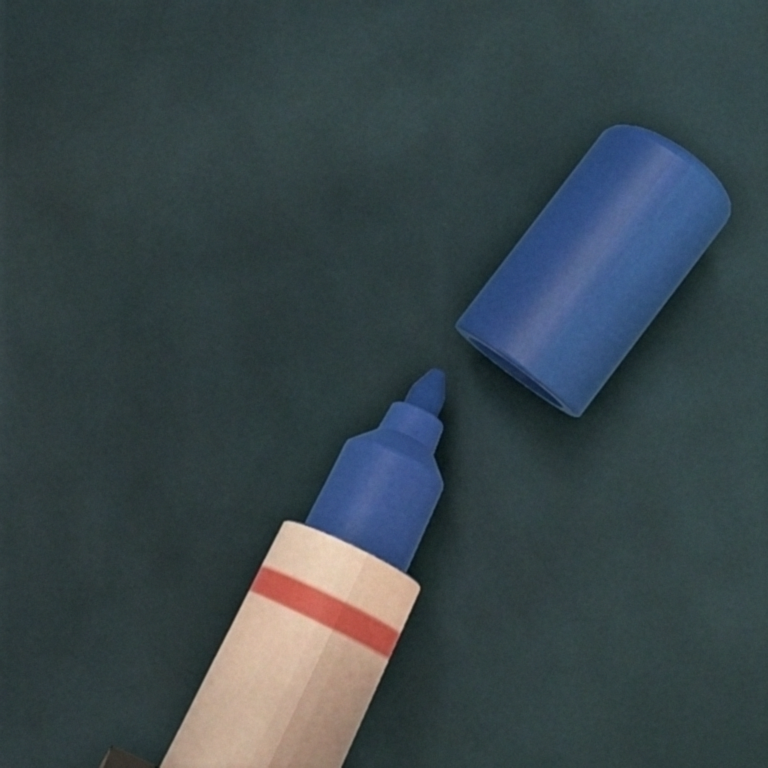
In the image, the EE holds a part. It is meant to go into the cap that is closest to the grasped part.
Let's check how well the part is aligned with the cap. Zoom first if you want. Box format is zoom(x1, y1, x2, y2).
zoom(230, 230, 630, 630)
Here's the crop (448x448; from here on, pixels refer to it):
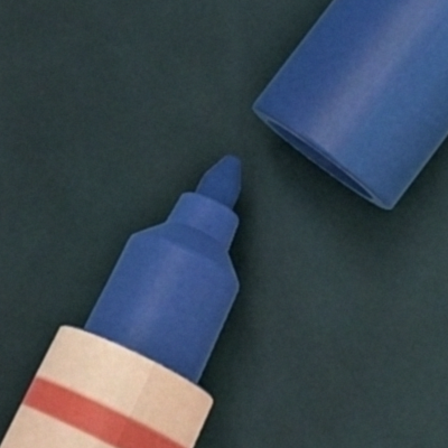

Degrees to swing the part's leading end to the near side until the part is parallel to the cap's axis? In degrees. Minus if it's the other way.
18

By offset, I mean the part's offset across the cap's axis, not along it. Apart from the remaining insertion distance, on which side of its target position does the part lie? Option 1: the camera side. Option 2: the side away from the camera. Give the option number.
2

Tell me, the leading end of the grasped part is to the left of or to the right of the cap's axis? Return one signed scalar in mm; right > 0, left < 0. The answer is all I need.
-8

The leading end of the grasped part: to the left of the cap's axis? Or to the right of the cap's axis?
Left

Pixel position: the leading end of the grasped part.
(234, 157)

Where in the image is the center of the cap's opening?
(319, 159)

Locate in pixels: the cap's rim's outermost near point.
(324, 156)

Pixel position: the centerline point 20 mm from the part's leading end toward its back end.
(159, 315)

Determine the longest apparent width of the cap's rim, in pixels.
127

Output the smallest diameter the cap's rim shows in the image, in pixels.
10

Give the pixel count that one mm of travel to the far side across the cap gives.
0.8

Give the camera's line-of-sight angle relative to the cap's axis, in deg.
86

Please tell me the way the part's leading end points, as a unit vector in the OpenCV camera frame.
[0.42, -0.86, 0.29]

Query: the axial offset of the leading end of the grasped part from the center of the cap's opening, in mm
5

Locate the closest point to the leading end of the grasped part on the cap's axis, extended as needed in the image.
(289, 198)
